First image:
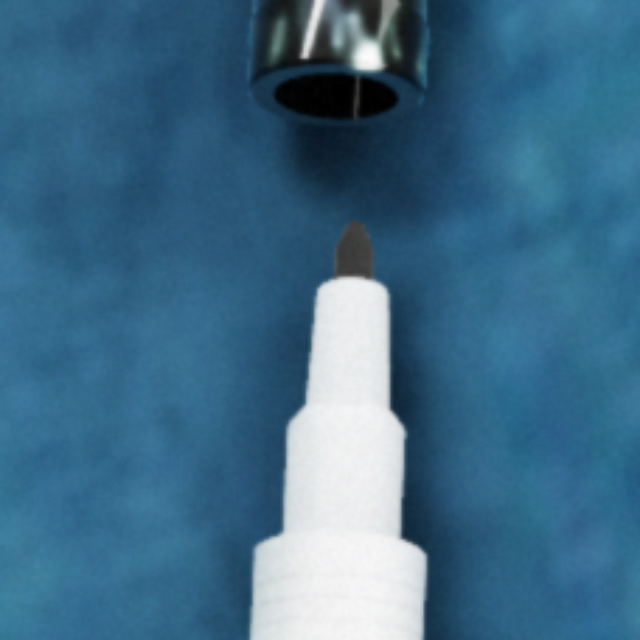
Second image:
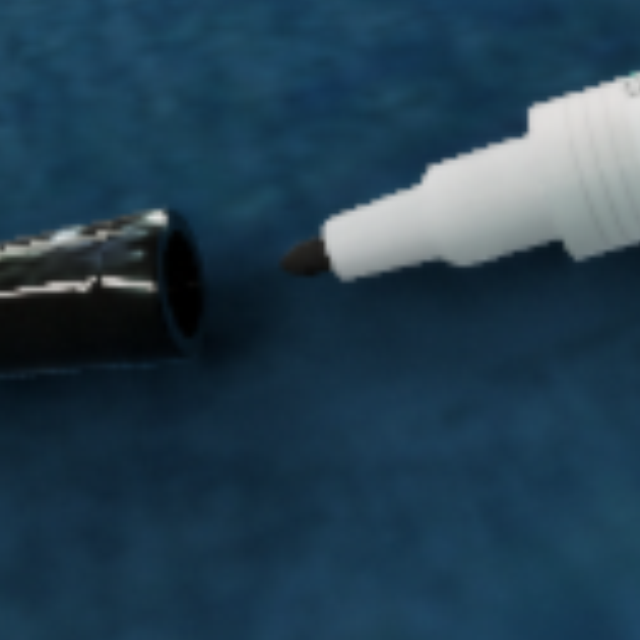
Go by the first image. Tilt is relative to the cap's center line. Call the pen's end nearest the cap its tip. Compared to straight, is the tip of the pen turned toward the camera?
No
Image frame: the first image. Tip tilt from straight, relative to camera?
11° away from the camera.
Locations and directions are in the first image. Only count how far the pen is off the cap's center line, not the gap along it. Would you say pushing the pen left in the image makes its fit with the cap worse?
No
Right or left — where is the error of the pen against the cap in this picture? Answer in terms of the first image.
Right
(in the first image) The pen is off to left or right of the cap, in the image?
Right
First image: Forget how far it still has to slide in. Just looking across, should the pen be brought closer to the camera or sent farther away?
closer
